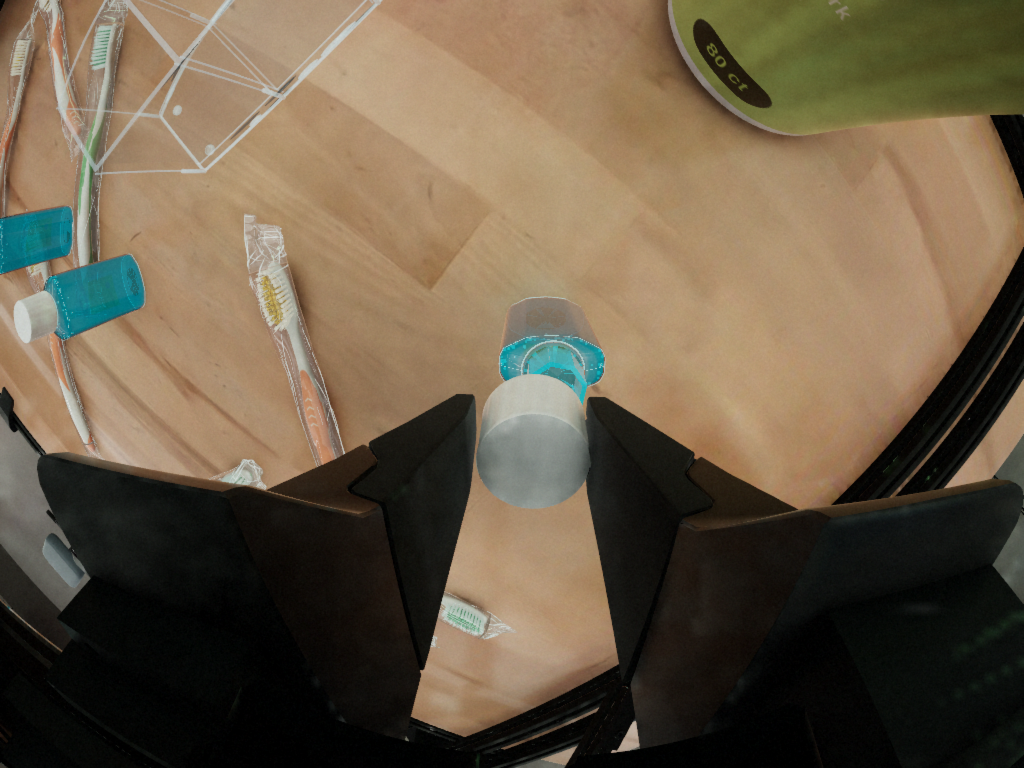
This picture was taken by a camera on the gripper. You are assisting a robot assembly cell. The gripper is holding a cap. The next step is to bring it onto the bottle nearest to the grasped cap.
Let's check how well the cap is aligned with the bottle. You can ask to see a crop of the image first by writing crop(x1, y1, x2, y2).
crop(390, 290, 600, 500)
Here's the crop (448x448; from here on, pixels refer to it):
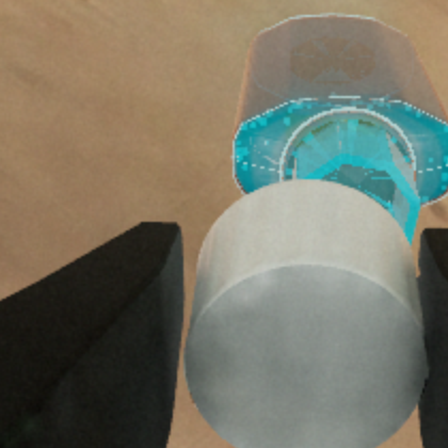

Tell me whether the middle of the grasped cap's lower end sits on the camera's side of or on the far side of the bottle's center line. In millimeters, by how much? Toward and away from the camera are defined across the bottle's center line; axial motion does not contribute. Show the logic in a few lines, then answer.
Leading end at (305, 279), bottle at (354, 215)
Gap along the axis ≈ 27.2 mm
Pushed straight on, it lands at (304, 184)
Its miss has a component of 34.7 px towards the camera
Scale that way ≈ 6.98 px/mm
Offset = 34.7 / 6.98 = 5.0 mm
Answer: Camera's side, 5.0 mm

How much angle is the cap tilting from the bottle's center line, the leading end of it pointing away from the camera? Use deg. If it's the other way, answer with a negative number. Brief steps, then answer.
If it were straight, the cap would be seen about 27° from end-on
It's seen about 27° from end-on
Its rear end leans 27 - 27 = 0°
Answer: 0

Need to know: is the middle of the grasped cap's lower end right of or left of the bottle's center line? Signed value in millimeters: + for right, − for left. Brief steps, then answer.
Leading end at (305, 279), bottle at (354, 215)
Gap along the axis ≈ 27.2 mm
Pushed straight on, it lands at (304, 184)
Its miss has a component of 47.4 px left
Scale that way ≈ 7.54 px/mm
Offset = 47.4 / 7.54 = 6.3 mm
Answer: -6.3

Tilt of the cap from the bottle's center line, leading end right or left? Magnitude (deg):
0°

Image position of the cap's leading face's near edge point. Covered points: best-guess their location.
(296, 177)

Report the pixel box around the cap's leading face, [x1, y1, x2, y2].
[196, 177, 414, 371]

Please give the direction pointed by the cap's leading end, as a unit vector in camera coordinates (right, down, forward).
[0.04, -0.38, 0.92]
